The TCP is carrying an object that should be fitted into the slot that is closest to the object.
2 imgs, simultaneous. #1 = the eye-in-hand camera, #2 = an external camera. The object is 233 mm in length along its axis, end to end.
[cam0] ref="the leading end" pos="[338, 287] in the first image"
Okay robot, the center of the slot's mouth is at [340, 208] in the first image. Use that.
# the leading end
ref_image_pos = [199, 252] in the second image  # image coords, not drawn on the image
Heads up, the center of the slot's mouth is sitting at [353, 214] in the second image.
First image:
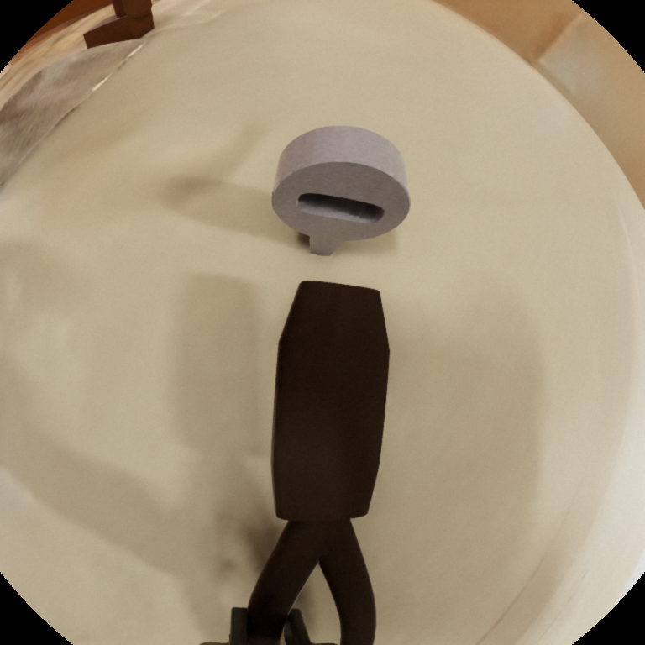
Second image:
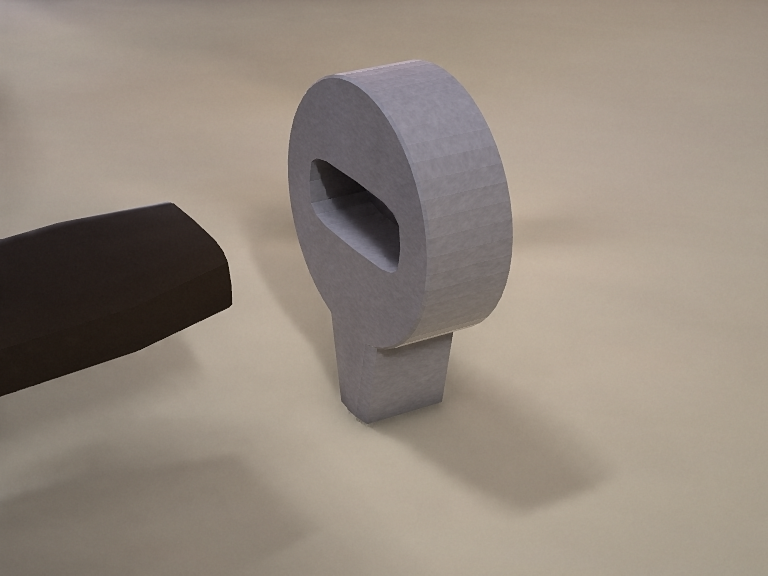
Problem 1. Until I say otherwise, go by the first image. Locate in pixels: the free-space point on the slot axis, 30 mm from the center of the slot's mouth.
[338, 279]
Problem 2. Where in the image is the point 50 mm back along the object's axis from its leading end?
[332, 432]
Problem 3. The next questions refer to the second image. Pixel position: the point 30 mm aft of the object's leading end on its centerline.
[48, 302]
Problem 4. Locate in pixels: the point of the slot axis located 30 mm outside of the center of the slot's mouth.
[213, 246]
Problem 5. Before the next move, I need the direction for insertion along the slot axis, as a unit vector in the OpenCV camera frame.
[0.86, -0.22, 0.47]
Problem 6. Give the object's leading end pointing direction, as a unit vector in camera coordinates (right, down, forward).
[0.84, -0.30, 0.45]
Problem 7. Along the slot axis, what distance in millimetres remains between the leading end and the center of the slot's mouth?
33 mm
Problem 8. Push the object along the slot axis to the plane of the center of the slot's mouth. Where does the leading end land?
[353, 217]
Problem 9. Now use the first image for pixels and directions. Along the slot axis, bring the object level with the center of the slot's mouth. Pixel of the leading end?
[341, 209]
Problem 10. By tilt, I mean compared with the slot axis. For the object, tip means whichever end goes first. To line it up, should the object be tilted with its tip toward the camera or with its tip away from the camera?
Tilt it 5° with its tip away from the camera.
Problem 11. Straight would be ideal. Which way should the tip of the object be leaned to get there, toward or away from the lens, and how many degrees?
Away from the lens, 5°
